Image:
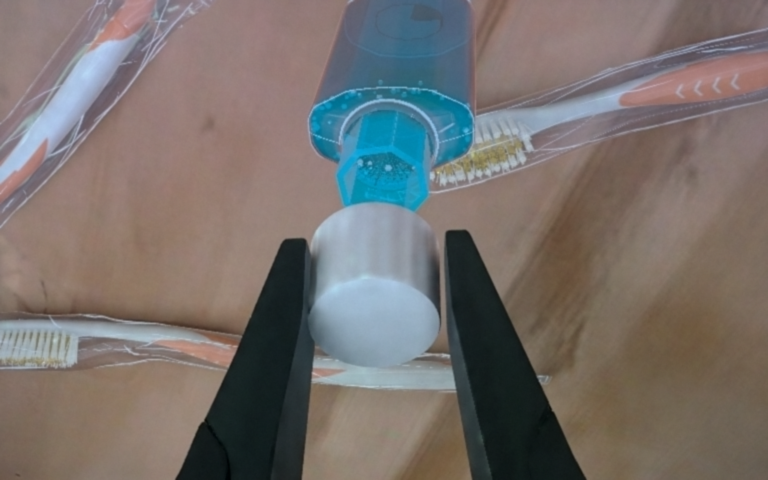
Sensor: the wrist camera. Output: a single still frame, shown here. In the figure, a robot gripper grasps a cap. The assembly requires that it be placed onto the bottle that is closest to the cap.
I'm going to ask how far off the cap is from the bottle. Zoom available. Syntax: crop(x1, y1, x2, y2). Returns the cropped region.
crop(240, 30, 550, 340)
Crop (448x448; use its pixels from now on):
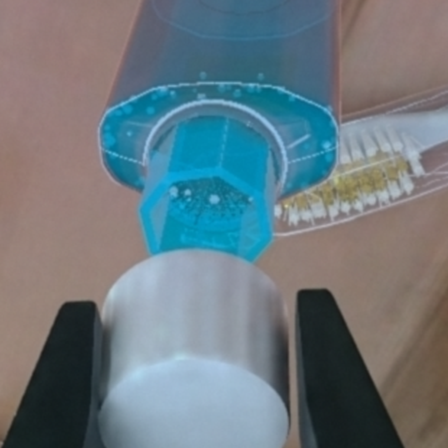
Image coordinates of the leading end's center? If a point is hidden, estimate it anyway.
(195, 319)
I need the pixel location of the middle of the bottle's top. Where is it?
(206, 224)
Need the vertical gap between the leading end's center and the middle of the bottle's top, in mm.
14.7
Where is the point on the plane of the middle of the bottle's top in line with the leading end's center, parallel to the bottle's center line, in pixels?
(205, 254)
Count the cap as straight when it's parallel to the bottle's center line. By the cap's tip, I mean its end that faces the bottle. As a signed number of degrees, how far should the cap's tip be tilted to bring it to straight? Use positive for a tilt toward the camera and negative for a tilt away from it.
-6°
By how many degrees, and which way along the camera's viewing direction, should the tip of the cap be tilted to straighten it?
6° away from the camera
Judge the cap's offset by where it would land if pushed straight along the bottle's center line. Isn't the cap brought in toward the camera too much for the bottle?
No
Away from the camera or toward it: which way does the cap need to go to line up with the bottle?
toward
